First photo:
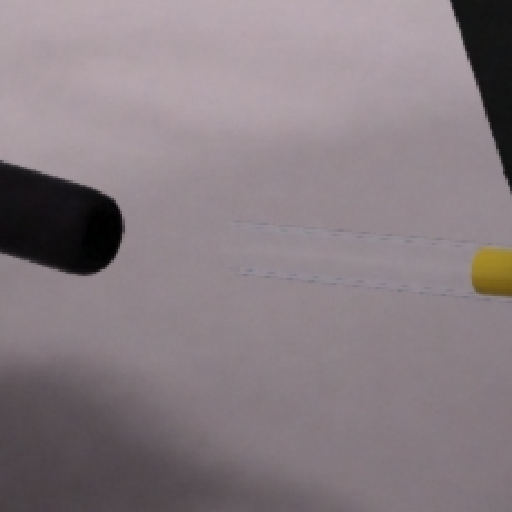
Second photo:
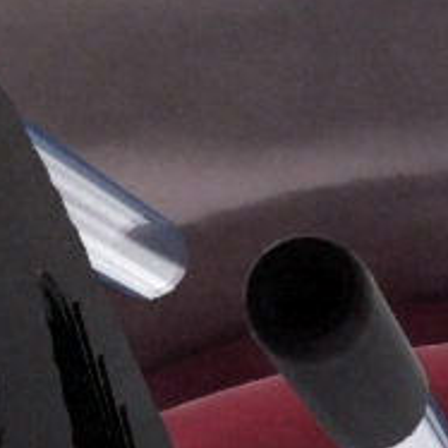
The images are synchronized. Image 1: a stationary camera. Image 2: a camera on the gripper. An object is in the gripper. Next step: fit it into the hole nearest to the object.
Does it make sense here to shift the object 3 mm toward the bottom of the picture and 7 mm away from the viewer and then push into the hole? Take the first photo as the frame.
Not yet. That move goes the wrong way. Swing the object's rear end 11° toward the bottom of the picture and 4° away from the viewer, pivoting on its leading end. Move the object 3 mm toward the bottom of the picture and 7 mm toward the viewer. Then guide it straight in.

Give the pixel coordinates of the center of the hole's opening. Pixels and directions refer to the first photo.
[99, 236]

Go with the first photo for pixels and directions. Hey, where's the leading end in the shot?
[233, 247]

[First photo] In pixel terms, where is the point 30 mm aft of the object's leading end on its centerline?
[474, 270]

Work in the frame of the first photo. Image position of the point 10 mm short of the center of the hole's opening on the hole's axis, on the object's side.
[173, 262]

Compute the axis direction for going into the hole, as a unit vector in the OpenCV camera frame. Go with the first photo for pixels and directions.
[-0.79, -0.25, 0.55]

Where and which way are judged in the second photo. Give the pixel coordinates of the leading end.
[147, 256]

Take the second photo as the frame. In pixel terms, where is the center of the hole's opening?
[302, 290]

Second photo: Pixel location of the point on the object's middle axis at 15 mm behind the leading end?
[79, 214]

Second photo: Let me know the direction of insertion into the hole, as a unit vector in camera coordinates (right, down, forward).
[0.27, 0.41, 0.87]

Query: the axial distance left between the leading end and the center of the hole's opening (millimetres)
12 mm

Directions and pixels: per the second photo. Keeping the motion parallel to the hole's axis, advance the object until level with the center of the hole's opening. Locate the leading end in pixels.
[195, 316]

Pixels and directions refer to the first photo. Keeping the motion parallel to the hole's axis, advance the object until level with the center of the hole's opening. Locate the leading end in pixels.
[145, 217]

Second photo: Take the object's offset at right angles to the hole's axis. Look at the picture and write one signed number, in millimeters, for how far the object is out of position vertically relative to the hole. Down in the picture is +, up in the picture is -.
+1 mm

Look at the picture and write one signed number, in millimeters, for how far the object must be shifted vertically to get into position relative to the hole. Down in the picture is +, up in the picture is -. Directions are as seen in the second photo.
-1 mm
